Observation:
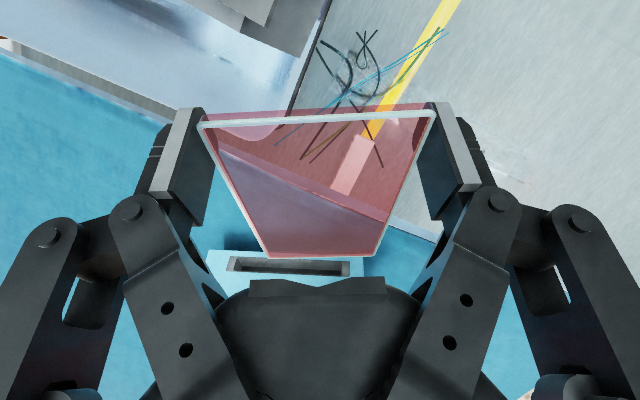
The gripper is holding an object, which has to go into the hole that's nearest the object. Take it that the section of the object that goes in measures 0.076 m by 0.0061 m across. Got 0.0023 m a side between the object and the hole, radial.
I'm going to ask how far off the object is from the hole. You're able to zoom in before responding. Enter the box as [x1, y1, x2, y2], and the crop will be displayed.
[210, 40, 470, 300]
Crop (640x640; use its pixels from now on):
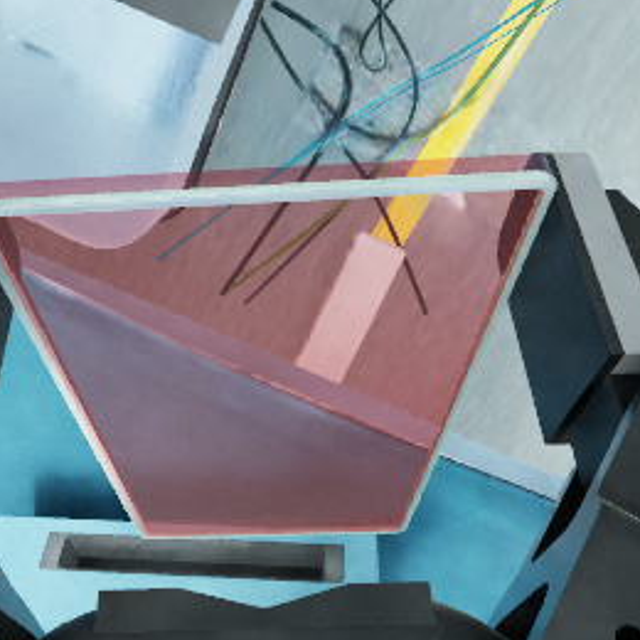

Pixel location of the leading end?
[274, 527]

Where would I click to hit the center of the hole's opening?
[192, 556]

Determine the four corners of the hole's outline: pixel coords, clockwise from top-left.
[64, 534], [326, 546], [326, 580], [56, 567]

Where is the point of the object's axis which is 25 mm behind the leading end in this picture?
[272, 490]

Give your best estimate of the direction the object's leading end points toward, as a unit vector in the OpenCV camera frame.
[0.02, 0.55, 0.84]

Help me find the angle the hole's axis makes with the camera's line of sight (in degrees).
24

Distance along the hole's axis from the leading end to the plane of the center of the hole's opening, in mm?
13.9 mm

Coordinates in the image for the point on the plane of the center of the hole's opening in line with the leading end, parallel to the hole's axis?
[274, 547]

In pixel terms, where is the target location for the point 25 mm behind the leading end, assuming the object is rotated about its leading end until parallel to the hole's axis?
[274, 485]

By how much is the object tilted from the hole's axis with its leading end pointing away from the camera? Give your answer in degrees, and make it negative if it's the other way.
3

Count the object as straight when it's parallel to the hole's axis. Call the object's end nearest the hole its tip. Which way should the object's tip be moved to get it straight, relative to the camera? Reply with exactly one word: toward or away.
toward

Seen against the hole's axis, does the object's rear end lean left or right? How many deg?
1° left

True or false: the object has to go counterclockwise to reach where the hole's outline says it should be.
False.

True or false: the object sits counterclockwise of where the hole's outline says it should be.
True.
